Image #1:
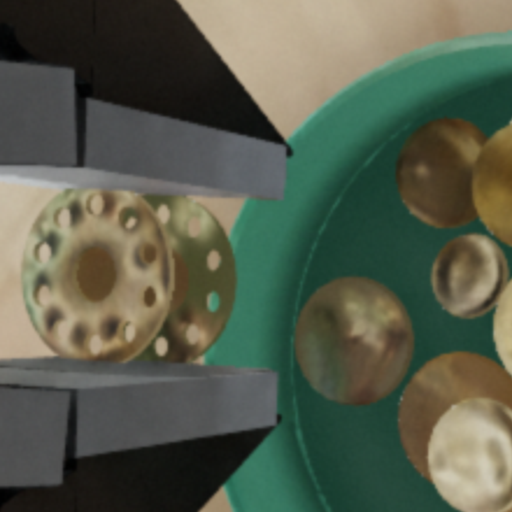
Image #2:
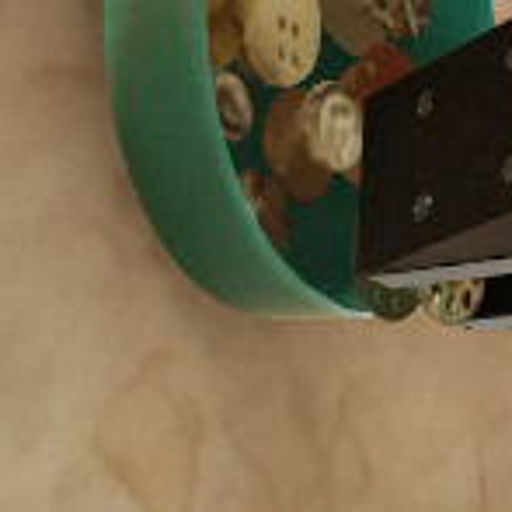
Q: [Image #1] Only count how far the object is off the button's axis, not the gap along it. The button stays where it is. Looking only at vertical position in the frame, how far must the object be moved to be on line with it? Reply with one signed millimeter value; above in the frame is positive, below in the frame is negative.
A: -8 mm

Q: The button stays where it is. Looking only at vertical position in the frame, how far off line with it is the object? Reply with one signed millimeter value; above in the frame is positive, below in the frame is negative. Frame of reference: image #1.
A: +8 mm

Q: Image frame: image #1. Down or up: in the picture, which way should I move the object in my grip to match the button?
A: down

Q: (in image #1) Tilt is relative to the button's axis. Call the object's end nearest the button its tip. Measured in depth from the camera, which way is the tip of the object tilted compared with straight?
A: Toward the camera

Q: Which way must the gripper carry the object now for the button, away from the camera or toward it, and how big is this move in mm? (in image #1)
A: Toward the camera, 8 mm.
